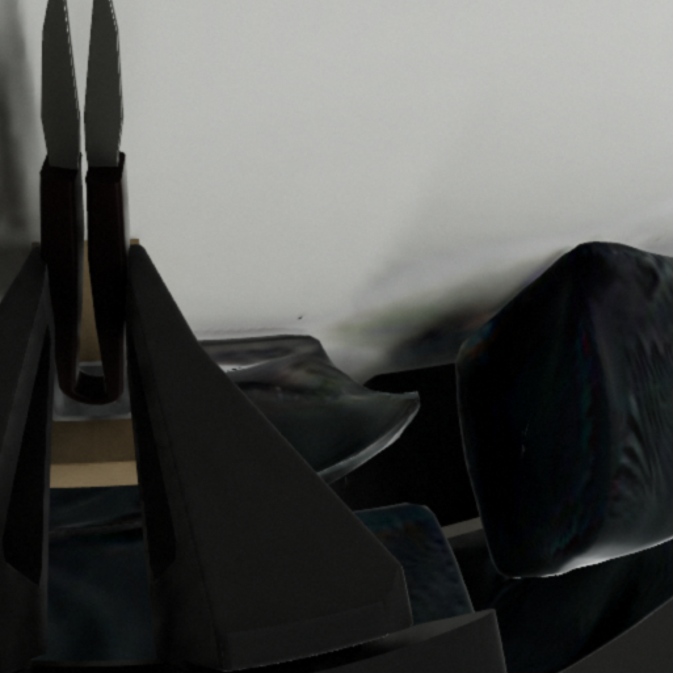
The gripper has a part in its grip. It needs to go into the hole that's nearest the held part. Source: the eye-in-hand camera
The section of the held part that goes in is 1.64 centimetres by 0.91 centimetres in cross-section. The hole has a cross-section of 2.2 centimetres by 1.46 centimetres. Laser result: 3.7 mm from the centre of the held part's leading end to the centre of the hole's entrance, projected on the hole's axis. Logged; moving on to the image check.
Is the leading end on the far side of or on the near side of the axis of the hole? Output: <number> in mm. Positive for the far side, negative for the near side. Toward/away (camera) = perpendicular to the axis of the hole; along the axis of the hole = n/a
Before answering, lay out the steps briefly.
Leading end at (93, 394), hole at (92, 390)
Gap along the axis ≈ 3.7 mm
Pushed straight in, it lands at (93, 398)
Its miss has a component of 8.2 px to the near side
Scale that way ≈ 3.43 px/mm
Offset = 8.2 / 3.43 = 2.4 mm
Answer: -2.4
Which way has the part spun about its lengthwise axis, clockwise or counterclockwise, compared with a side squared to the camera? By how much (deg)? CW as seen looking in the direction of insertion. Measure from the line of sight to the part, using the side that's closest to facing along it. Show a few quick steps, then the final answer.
Across its leading end, its midline runs from (76, 392) to (109, 395)
Square to the camera, that would run from (76, 394) to (109, 393)
So it's rolled about 10° clockwise
Answer: clockwise, 10°
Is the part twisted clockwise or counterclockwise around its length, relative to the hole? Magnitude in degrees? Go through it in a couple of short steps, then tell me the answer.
Across its leading end, its midline runs from (76, 392) to (109, 395)
Matched to the hole, that would run from (76, 394) to (109, 393)
So it's rolled about 9° clockwise
Answer: clockwise, 9°
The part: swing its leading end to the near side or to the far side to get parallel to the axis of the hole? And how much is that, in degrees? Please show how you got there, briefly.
If it were straight, the part would be seen about 19° from end-on
It's seen about 29° from end-on
Its back end leans 29 - 19 = 10° to the far side, so its leading end points to the near side
Answer: far side, 10°
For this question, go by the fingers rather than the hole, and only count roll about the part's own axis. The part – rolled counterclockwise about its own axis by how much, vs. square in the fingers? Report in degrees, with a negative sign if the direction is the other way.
-8
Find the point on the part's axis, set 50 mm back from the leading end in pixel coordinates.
(86, 264)
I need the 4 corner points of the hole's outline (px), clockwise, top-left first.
(52, 367), (131, 364), (134, 413), (52, 416)
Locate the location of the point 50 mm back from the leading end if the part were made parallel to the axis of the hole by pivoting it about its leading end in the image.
(86, 304)
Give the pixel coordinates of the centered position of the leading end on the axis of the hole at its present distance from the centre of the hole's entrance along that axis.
(92, 385)
